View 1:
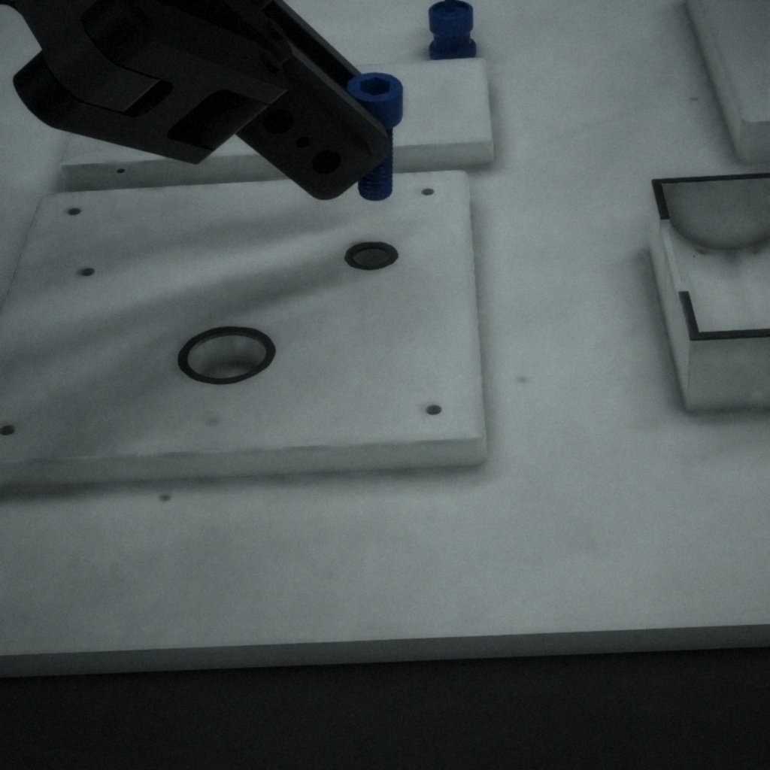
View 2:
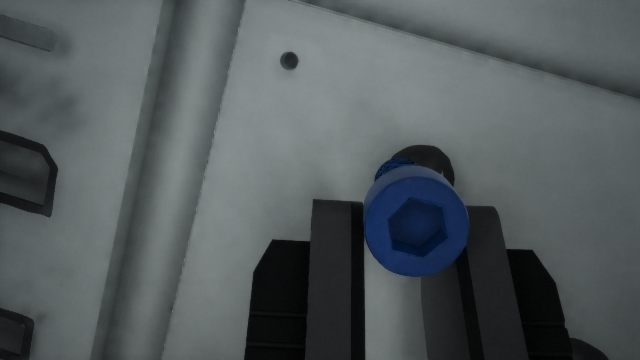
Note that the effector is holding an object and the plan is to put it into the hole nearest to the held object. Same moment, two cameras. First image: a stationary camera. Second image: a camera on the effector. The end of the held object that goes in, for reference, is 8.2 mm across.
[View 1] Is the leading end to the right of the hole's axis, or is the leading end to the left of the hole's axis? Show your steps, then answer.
Leading end at [375, 191], hole at [371, 255]
Gap along the axis ≈ 15.3 mm
Pushed straight in, it lands at [379, 246]
Its miss has a component of 9.1 px right
Scale that way ≈ 4.17 px/mm
Offset = 9.1 / 4.17 = 2.2 mm
=> right

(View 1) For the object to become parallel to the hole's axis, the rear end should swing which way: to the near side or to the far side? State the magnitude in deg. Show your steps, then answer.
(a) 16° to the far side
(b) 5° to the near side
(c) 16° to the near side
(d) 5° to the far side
If it were straight, the object would be seen about 60° from end-on
It's seen about 55° from end-on
Its rear end leans 60 - 55 = 5° to the near side, so its leading end points to the far side
=> d

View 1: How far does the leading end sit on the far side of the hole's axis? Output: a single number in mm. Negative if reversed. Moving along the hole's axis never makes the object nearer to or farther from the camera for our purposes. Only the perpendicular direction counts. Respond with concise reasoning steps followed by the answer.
View 1: leading end at [375, 191], hole at [371, 255]
View 2: leading end at [399, 182], hole at [419, 178]
Let g be the gap along the axis, d the offset away from view 1's camera, and s the offset to the right in view 1
s ≈ 2.2 mm
In view 1 it looks 15.0 mm out along the axis: 0.85 g + 0.53 d = 15.0
In view 2 it looks -3.2 mm across the axis (right is positive): -0.97 d + 0.23 s = -3.2
Solving: g = 15.3 mm, d = 3.8 mm
=> +3.8

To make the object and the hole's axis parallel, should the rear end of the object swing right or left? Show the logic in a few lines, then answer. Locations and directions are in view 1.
Leading end at [375, 191]
20 mm back along its center line: [374, 118]
If it were straight, that would be at [369, 114]
The difference has a component of 5.5 px right
At about 4.39 px/mm, that's 5.5 / 4.39 = 1.3 mm
Its rear end leans asin(1.3 / 20) = 4° that way, so its leading end points left
=> left

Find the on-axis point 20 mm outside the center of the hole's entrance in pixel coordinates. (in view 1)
[365, 182]

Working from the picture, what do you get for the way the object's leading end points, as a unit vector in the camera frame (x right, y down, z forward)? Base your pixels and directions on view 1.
[0.00, 0.75, 0.66]

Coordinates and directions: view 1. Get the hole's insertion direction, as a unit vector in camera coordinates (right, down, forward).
[0.07, 0.80, 0.60]

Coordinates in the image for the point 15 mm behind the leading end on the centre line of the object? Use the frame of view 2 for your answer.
[406, 202]

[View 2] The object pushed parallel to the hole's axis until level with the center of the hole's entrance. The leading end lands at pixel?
[402, 162]
